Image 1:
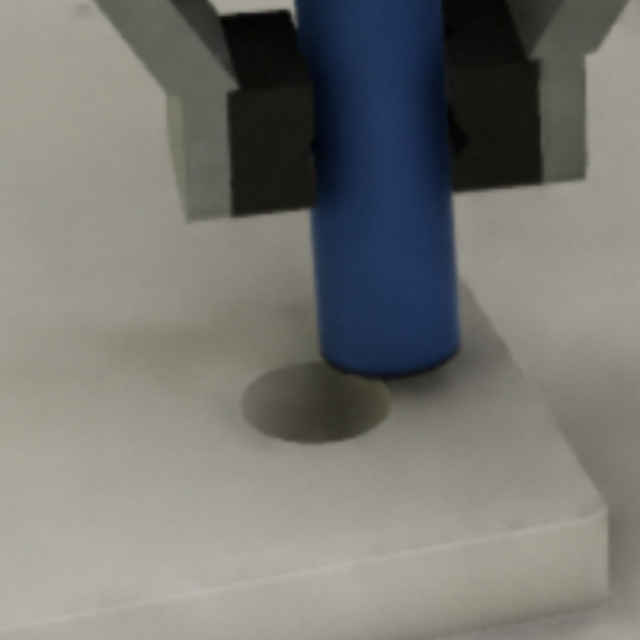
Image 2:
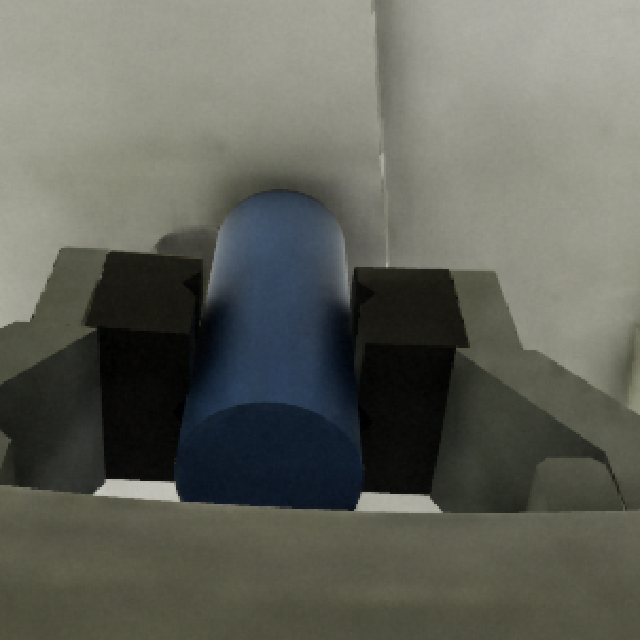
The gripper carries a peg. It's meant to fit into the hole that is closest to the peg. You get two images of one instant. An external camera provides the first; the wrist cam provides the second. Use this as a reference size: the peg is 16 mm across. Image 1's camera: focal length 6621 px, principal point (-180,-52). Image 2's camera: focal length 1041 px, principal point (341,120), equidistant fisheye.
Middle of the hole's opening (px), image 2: (205,284)
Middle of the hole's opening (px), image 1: (315,401)
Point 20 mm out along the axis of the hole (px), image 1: (310,247)
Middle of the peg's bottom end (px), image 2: (281,247)
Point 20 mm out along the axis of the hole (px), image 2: (193,374)
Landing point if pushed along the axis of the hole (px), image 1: (390,360)
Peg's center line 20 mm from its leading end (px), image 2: (276,322)
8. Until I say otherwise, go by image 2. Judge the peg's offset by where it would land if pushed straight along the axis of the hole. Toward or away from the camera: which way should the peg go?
Away from the camera
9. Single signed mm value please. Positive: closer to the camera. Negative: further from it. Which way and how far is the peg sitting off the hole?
7.3
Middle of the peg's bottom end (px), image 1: (390,348)
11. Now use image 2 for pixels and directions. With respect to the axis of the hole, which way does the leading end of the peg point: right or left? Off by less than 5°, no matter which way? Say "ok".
ok
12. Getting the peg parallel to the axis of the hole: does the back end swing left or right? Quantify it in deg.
1.4° right
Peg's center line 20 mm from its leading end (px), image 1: (379,189)
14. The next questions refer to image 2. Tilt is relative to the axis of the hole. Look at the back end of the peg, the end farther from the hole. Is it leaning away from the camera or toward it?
Toward it
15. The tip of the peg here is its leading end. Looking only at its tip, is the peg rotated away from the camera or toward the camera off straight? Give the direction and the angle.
Away from the camera, 4.4°
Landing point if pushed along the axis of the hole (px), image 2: (281,241)
